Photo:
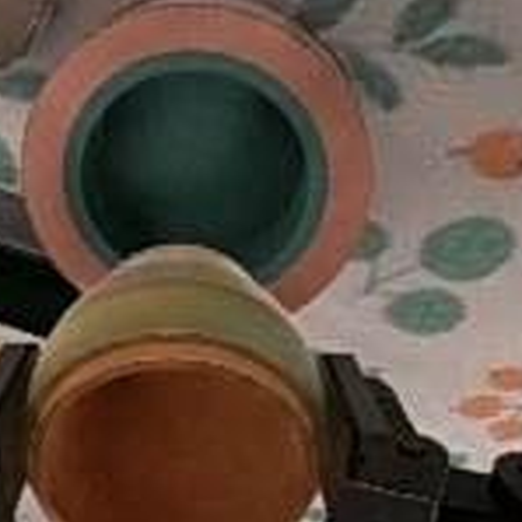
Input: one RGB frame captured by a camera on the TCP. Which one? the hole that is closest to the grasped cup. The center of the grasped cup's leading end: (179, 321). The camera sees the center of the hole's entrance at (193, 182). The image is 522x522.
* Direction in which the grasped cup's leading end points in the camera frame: [0.03, -0.54, 0.84]
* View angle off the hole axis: 20°
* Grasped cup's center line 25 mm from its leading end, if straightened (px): (166, 379)
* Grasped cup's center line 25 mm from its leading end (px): (177, 381)
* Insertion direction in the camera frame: [0.13, -0.53, 0.84]
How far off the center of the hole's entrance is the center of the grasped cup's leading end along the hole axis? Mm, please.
Hard to tell at this size: roughly 19 to 39 mm. A closer look would help.
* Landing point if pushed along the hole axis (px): (191, 271)
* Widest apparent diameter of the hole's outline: 229 px
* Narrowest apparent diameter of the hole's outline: 214 px
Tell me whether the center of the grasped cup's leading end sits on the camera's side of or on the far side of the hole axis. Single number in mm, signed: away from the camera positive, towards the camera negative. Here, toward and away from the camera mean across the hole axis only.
24.2
